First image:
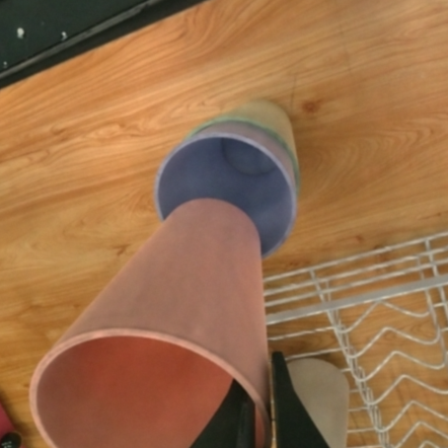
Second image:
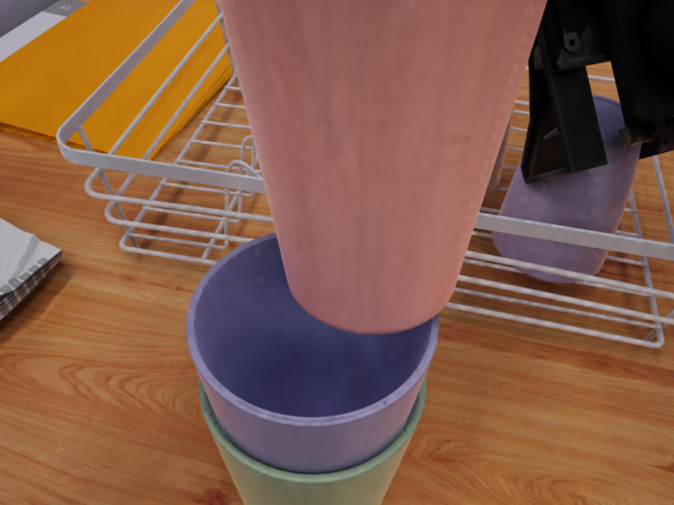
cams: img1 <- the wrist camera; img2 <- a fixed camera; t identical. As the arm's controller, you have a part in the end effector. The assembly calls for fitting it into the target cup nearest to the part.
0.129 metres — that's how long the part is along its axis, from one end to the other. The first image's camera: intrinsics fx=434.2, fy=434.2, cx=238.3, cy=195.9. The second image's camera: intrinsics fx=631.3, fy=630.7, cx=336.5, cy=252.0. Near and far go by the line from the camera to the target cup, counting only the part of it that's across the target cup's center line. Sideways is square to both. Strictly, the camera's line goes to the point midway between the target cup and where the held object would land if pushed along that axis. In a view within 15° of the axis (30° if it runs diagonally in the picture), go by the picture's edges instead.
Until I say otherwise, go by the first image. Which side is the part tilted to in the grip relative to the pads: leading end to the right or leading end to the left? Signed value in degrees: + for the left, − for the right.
-3

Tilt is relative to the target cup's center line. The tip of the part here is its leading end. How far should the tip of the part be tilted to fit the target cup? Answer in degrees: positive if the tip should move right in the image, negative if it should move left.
+4°

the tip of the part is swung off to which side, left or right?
left

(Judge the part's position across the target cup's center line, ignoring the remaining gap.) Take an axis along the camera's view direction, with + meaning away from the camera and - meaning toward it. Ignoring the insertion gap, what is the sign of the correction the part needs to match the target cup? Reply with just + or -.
-

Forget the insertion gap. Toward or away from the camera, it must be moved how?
Toward the camera
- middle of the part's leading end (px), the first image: [211, 241]
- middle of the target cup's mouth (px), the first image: [223, 203]
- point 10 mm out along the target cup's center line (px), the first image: [219, 210]
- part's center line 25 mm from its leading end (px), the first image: [203, 263]
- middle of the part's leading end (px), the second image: [371, 274]
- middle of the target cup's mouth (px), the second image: [313, 312]
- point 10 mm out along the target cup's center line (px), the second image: [313, 293]
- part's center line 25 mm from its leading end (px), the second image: [372, 220]
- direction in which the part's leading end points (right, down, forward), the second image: [0.01, 0.75, 0.66]
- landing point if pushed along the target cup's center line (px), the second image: [370, 279]
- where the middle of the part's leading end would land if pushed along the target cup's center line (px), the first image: [212, 239]
